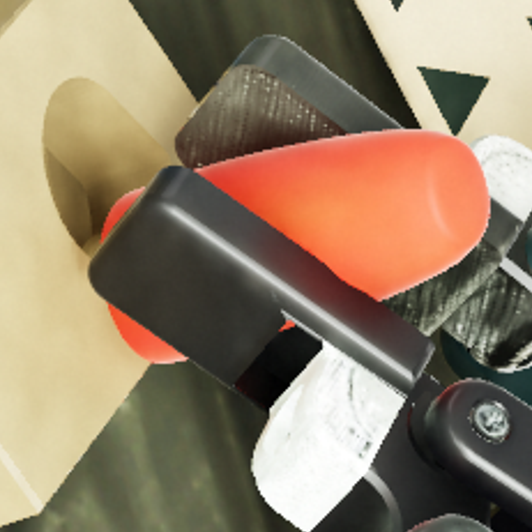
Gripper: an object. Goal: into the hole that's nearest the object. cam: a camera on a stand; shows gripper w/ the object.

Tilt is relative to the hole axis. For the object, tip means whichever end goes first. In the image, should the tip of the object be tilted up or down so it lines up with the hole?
down

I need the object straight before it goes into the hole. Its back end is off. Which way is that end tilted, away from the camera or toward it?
Toward the camera.

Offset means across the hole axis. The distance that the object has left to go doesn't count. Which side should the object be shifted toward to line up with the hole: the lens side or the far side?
the lens side

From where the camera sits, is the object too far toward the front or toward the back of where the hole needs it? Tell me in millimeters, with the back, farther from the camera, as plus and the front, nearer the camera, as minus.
+1.1 mm

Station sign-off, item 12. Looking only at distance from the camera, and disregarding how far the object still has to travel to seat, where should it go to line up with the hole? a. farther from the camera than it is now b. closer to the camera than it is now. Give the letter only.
b

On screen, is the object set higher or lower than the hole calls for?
lower

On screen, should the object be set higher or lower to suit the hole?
higher

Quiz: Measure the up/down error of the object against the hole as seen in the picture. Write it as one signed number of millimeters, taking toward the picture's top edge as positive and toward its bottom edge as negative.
-13.9 mm
